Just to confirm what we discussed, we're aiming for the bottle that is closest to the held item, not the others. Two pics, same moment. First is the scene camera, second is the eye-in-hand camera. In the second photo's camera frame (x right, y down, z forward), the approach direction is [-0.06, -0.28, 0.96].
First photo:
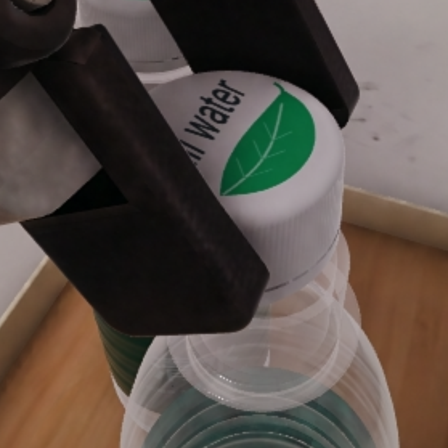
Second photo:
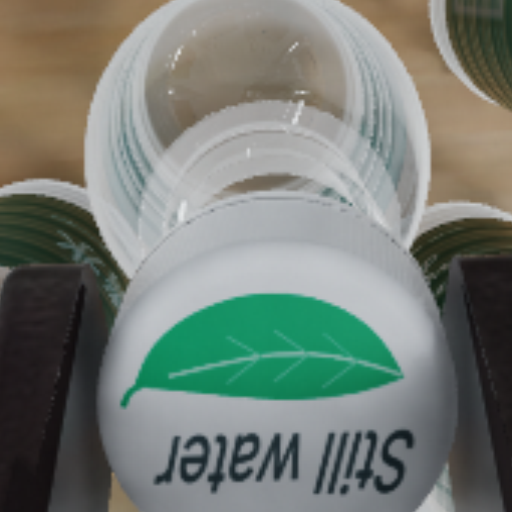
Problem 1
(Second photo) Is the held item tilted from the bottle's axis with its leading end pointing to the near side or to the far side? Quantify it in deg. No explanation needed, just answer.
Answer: 0°

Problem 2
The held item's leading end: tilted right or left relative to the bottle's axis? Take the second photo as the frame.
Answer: Right

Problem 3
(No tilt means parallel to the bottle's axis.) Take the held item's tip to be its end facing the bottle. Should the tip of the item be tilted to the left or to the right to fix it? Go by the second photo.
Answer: The tip should be tilted to the left.

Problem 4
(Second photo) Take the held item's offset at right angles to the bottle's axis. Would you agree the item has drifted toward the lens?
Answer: No
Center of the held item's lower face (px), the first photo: (228,218)
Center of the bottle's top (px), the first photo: (265,253)
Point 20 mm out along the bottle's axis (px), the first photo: (267,161)
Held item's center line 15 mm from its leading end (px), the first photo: (227,141)
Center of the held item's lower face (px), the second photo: (279,347)
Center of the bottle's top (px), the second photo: (277,275)
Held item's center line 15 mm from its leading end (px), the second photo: (277,413)
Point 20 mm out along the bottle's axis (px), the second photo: (289,345)
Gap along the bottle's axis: 5.2 mm
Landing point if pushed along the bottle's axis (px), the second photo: (276,329)
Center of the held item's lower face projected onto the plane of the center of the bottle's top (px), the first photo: (229,240)
